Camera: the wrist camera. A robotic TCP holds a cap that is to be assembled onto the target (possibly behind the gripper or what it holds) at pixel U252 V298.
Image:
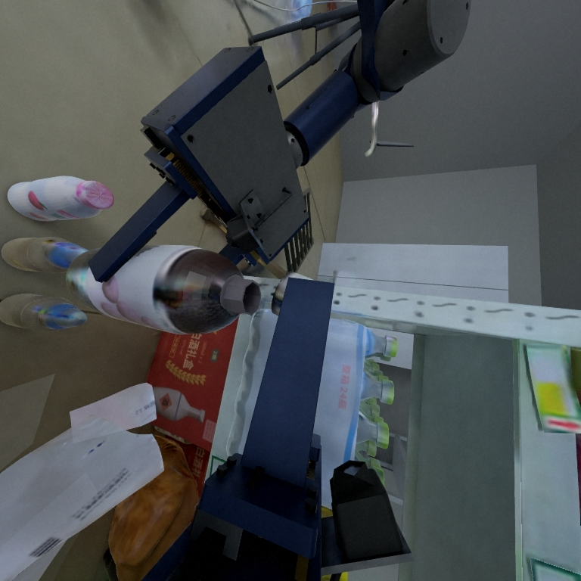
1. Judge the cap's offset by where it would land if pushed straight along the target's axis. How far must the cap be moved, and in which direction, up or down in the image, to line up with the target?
6.3 mm down

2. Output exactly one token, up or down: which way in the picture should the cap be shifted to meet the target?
down

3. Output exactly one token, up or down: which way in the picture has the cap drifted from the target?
up

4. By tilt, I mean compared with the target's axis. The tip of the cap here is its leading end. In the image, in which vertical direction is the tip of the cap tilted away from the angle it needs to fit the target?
Up
